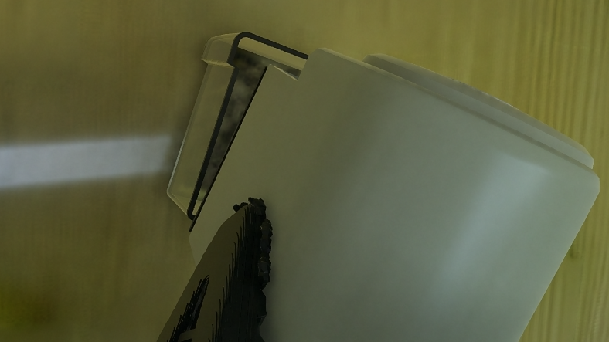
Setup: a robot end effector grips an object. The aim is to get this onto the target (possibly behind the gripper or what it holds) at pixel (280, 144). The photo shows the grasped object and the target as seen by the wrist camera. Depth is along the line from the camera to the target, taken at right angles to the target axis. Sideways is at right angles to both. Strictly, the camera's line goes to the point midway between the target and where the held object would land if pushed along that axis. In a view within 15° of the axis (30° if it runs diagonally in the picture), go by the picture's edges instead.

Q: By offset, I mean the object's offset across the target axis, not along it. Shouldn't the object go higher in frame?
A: Yes
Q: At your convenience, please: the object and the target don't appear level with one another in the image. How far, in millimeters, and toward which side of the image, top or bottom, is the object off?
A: Toward the bottom, 6 mm
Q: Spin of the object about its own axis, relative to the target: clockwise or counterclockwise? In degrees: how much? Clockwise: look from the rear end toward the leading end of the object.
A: Clockwise, 5°
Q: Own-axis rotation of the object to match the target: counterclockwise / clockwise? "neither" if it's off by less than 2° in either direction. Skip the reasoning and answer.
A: Counterclockwise
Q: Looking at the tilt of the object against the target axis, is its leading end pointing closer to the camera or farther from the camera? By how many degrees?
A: Farther, 5°
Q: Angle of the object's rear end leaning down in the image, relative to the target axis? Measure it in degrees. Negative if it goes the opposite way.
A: 8
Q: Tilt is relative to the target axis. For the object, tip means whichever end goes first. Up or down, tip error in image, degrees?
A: Up 8°
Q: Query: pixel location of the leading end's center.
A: (308, 181)
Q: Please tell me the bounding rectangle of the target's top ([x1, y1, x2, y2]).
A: [176, 27, 373, 248]
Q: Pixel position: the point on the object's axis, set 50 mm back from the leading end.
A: (383, 264)
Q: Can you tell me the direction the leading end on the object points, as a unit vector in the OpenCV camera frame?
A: [-0.31, -0.23, 0.92]
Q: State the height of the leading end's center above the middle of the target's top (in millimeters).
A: 23 mm
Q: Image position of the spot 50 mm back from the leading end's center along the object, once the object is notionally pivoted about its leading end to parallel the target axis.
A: (416, 238)
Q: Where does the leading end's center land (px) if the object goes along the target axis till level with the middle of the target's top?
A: (276, 164)
